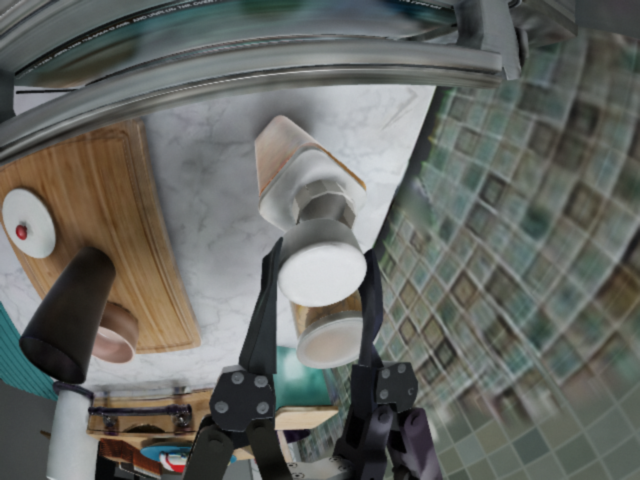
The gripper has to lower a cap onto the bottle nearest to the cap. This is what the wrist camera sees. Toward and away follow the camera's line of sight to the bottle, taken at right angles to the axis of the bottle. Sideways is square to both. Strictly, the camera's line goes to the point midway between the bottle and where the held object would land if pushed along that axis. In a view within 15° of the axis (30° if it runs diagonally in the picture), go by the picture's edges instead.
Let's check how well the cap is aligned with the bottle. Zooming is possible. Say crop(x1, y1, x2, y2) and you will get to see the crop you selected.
crop(230, 160, 430, 360)
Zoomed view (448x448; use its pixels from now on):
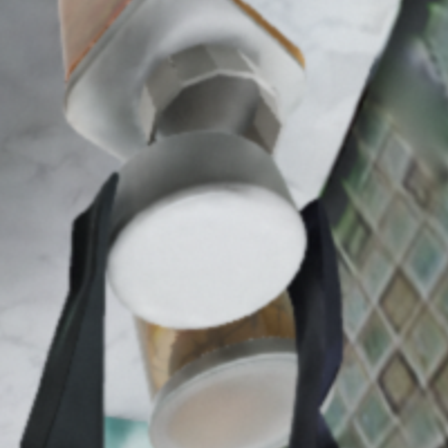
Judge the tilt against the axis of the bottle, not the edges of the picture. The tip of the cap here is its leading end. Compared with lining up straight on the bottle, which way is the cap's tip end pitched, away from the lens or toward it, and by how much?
Toward the lens, 2.4°
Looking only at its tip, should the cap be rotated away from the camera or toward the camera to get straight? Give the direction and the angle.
Away from the camera, 2.4°
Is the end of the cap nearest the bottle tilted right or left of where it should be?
right
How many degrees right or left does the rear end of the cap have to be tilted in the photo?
4.1° right.
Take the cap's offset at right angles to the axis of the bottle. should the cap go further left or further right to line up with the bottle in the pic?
further right
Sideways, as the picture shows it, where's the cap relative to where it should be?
Too far left
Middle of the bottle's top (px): (219, 134)
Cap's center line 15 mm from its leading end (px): (205, 251)
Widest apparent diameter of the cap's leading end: 185 px
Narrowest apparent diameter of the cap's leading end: 138 px
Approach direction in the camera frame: [-0.24, -0.55, 0.80]
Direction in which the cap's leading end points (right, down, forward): [-0.19, -0.61, 0.77]
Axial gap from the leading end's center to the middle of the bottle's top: 23.1 mm
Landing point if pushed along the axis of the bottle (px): (172, 152)
